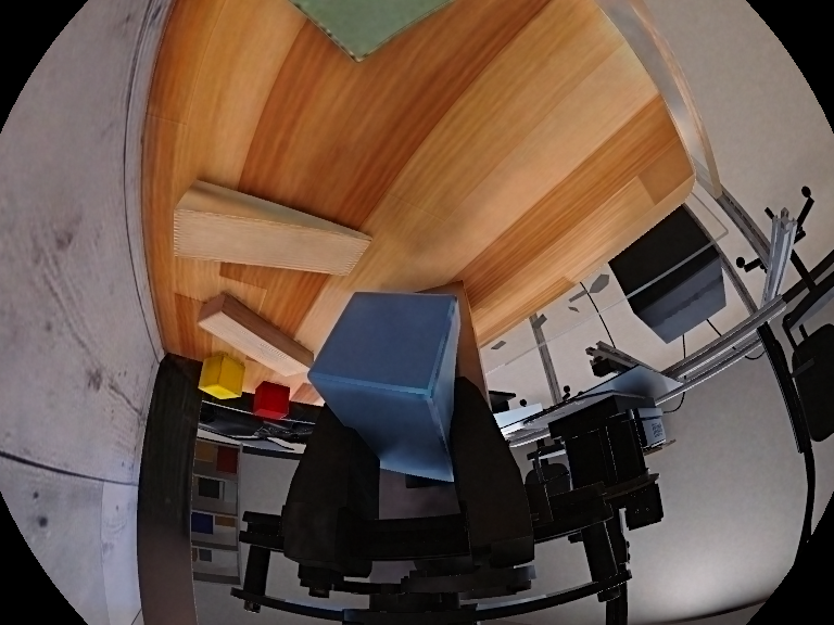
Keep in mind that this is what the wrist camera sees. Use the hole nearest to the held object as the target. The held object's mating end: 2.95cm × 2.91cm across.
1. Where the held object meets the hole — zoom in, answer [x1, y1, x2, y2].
[330, 270, 580, 520]
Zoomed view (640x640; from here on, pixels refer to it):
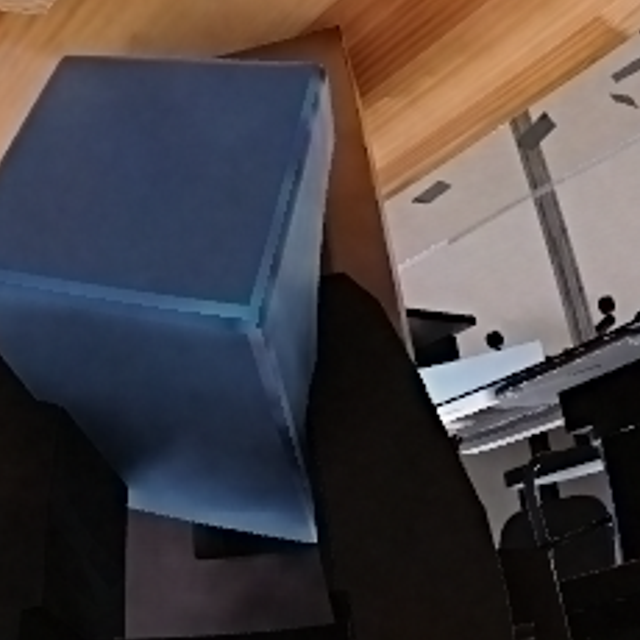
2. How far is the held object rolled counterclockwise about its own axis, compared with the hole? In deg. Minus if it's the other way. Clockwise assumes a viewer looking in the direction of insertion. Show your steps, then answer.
Across its leading end, its midline runs from (154, 420) to (342, 450)
Matched to the hole, that would run from (150, 446) to (343, 424)
So it's rolled about 17° clockwise
So: -17
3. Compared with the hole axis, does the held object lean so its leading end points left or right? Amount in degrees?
6° left
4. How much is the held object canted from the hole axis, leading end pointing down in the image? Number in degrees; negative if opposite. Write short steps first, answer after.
Leading end at (245, 436)
50 mm back along its center line: (163, 240)
If it were straight, that would be at (102, 354)
The difference has a component of 116.3 px up in the image
At about 9.91 px/mm, that's 116.3 / 9.91 = 11.7 mm
Its tail end leans asin(11.7 / 50) = 14° that way, so its leading end points down in the image
So: 14
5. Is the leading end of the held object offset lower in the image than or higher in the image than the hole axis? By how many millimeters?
1.3 mm higher
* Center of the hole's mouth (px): (272, 463)
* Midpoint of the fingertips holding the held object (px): (202, 354)
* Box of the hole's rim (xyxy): [180, 362, 373, 560]
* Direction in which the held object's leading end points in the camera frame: [0.18, 0.71, 0.68]
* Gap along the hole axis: 24.1 mm
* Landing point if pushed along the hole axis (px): (281, 456)
